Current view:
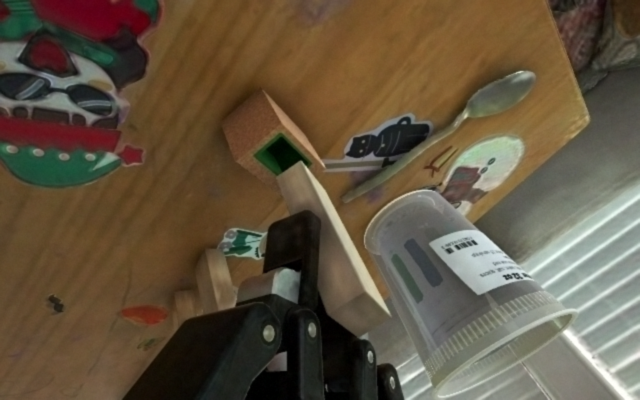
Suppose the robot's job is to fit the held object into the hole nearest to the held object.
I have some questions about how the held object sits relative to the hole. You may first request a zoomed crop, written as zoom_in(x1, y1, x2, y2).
zoom_in(170, 70, 470, 370)
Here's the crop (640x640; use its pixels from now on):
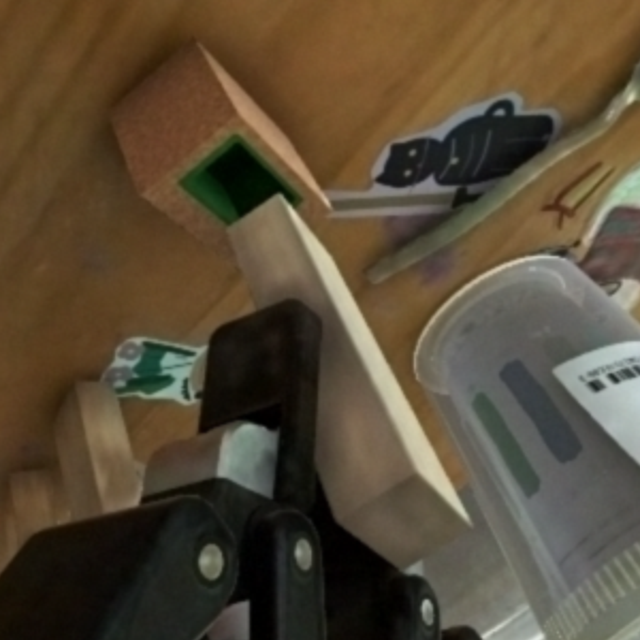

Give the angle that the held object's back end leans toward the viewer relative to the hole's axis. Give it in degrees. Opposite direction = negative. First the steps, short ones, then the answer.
If it were straight, the held object would be seen about 46° from end-on
It's seen about 40° from end-on
Its back end leans 46 - 40 = 6° toward the viewer, so its leading end points away from the viewer
Final answer: 6

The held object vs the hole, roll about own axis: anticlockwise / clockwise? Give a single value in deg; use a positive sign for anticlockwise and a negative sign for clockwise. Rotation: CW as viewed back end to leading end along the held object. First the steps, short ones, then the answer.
Across its leading end, its midline runs from [254, 260] to [306, 225]
Matched to the hole, that would run from [255, 262] to [305, 223]
So it's rolled about 5° clockwise
Final answer: -5

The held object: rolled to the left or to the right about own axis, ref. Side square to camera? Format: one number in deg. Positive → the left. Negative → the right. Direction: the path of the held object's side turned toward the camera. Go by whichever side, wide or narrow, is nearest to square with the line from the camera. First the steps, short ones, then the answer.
Across its leading end, its midline runs from [254, 260] to [306, 225]
Square to the camera, that would run from [251, 256] to [309, 229]
So it's rolled about 12° to the left
Final answer: 12

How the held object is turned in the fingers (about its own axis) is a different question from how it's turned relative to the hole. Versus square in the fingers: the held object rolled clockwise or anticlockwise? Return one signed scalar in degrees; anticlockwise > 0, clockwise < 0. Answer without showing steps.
-6

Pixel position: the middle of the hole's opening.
[243, 192]

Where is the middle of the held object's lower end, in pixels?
[280, 243]

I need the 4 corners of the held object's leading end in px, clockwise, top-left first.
[224, 228], [279, 190], [331, 256], [281, 290]

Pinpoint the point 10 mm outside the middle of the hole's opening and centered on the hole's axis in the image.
[257, 216]

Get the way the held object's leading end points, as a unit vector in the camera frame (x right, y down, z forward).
[-0.30, -0.62, 0.73]

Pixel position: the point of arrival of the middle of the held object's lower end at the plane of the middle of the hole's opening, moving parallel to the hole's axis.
[250, 188]
